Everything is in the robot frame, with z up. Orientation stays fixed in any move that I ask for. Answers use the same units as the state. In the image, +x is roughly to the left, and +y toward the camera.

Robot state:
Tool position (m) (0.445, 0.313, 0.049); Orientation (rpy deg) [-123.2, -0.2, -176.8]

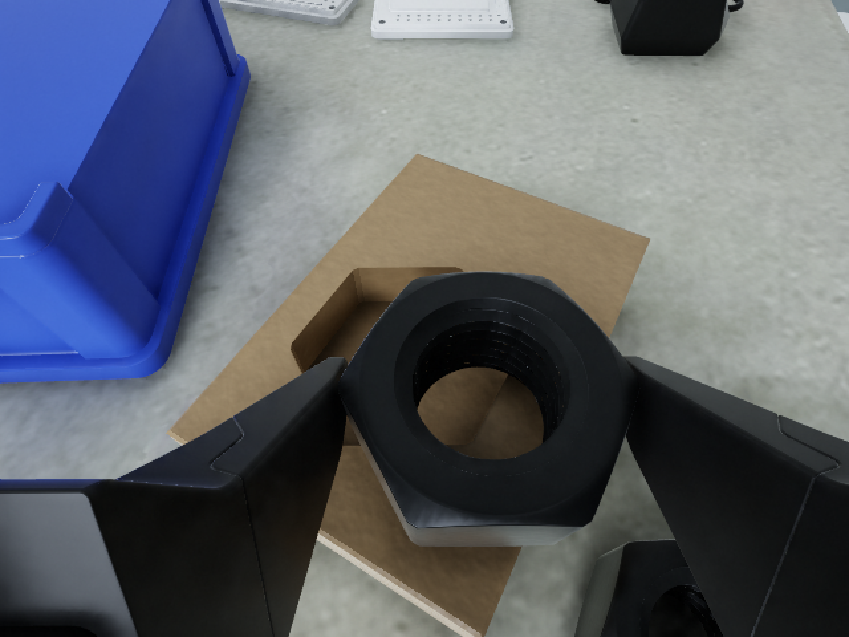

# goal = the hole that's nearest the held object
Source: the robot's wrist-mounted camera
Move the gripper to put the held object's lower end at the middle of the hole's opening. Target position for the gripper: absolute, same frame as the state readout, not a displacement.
(0.465, 0.289, 0.047)
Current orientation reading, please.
[-123.2, -0.2, -176.8]
